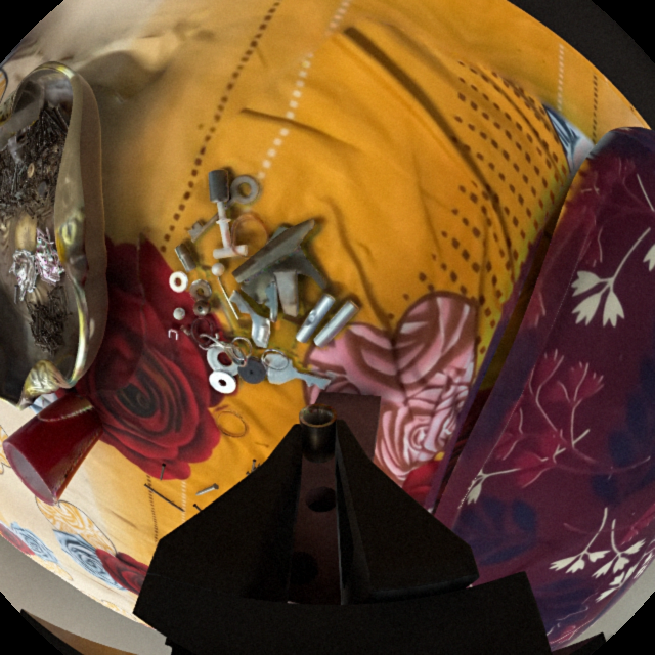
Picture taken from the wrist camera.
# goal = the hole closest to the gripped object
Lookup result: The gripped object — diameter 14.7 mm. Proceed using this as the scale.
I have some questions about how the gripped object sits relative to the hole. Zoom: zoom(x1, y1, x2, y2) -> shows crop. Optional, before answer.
zoom(230, 380, 380, 530)
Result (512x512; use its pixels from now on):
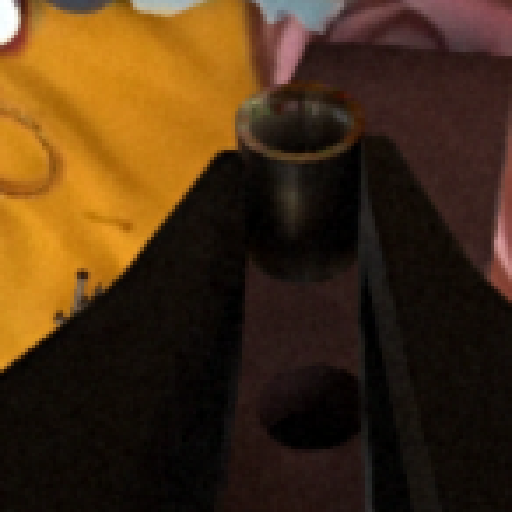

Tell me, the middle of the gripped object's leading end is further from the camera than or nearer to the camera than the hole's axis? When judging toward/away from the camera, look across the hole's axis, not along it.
Further

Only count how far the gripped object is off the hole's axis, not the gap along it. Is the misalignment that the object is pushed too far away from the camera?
Yes

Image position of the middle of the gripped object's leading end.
[304, 241]

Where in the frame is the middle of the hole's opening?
[313, 405]

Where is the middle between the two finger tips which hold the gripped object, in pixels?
[303, 180]

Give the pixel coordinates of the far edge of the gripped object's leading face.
[301, 201]

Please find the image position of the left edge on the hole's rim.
[255, 408]

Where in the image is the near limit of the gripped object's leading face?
[306, 284]

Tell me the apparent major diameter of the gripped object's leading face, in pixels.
119 px

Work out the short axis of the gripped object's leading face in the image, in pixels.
82 px

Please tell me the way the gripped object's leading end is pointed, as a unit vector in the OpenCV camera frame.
[0.00, 0.93, 0.37]

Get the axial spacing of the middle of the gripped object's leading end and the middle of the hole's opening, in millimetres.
29.0 mm

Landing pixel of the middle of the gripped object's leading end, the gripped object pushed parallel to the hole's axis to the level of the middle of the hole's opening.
[312, 379]
